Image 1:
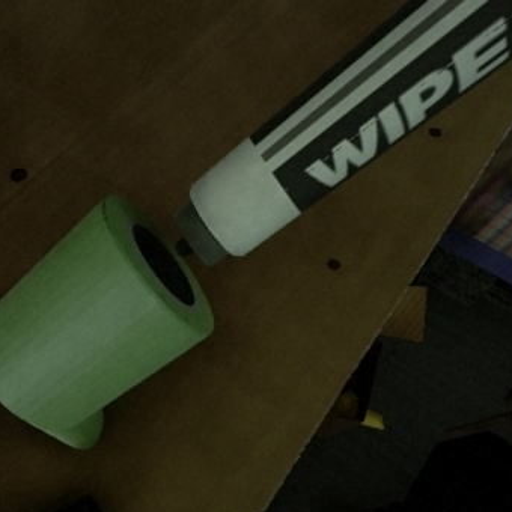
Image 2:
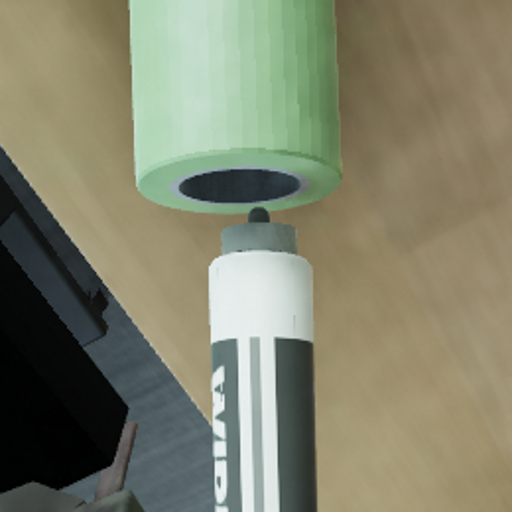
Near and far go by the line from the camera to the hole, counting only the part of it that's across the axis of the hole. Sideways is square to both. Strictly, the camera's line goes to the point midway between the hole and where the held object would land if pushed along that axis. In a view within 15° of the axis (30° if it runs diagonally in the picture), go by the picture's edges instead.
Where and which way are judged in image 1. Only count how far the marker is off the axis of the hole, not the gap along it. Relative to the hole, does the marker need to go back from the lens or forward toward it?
Forward toward the lens, 5.0 mm.
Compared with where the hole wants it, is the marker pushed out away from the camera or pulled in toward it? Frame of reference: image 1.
Pushed out
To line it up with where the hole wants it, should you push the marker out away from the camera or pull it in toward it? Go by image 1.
Pull in
